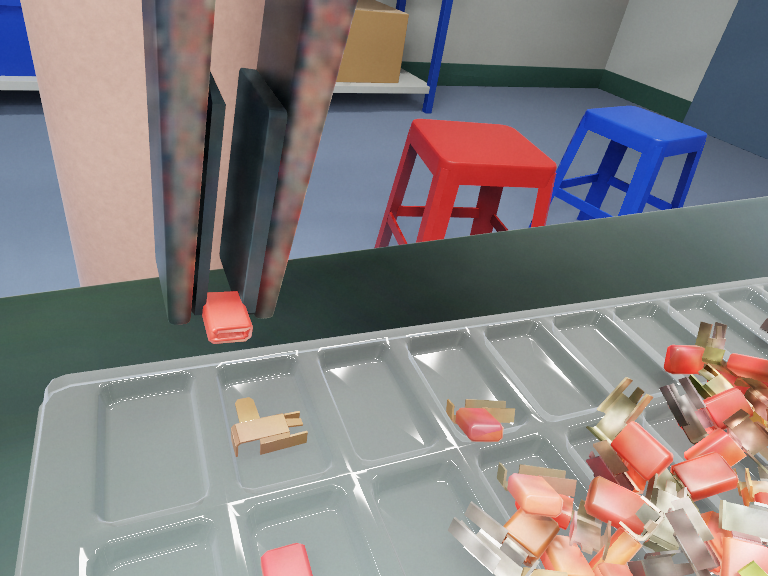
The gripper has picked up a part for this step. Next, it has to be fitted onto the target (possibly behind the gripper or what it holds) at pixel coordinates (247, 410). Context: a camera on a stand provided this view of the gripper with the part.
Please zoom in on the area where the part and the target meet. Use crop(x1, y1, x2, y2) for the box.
crop(130, 250, 360, 480)
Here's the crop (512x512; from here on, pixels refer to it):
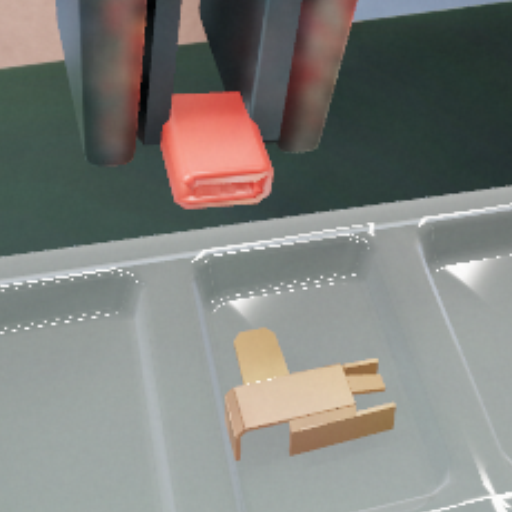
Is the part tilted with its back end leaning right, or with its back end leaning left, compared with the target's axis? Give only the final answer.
Right
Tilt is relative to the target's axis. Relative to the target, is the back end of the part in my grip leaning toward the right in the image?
Yes
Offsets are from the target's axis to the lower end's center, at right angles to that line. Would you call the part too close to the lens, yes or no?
Yes
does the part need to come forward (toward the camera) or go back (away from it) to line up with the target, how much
back, 1 mm
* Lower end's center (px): (210, 166)
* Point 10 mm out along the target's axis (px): (260, 286)
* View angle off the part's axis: 50°
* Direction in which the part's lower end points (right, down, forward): [-0.25, 0.80, 0.54]
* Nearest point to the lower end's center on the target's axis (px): (261, 158)
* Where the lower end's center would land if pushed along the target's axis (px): (216, 366)
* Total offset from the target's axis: 4 mm
